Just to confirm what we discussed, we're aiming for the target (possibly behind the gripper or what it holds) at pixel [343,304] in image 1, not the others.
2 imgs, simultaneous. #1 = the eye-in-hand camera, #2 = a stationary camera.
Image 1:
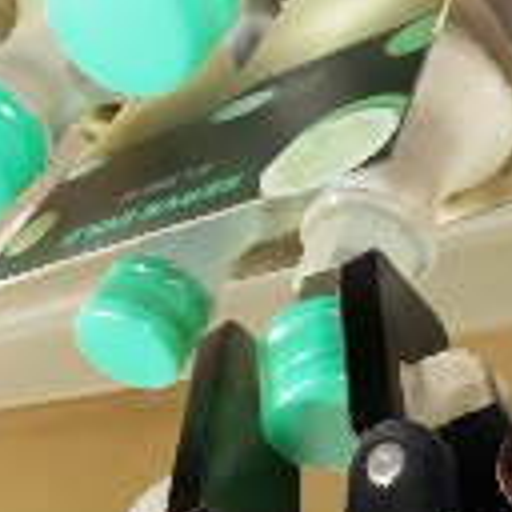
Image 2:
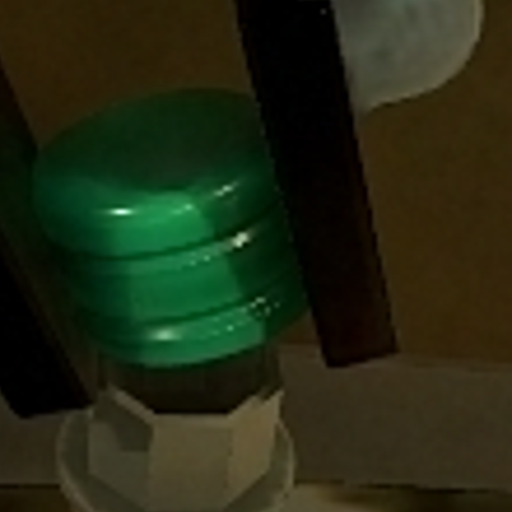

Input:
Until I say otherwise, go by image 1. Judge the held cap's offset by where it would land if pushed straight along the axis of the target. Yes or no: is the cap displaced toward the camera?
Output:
No
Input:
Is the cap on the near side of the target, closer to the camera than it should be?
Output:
No
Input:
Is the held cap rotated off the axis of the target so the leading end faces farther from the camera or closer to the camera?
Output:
Farther
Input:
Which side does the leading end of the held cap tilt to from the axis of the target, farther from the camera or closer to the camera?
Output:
Farther
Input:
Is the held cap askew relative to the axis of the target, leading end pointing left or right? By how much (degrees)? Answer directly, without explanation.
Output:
Left, 22°
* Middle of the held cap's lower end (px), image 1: [331, 344]
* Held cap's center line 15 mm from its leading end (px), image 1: [340, 418]
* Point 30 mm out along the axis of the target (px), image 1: [285, 449]
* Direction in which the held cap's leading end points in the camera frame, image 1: [-0.07, -0.64, 0.76]
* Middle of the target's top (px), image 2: [187, 357]
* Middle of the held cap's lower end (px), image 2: [206, 296]
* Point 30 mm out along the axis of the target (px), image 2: [208, 118]
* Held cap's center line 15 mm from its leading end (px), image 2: [163, 161]
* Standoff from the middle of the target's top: 6.9 mm
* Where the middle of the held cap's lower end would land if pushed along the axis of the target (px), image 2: [202, 344]
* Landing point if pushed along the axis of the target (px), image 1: [342, 314]
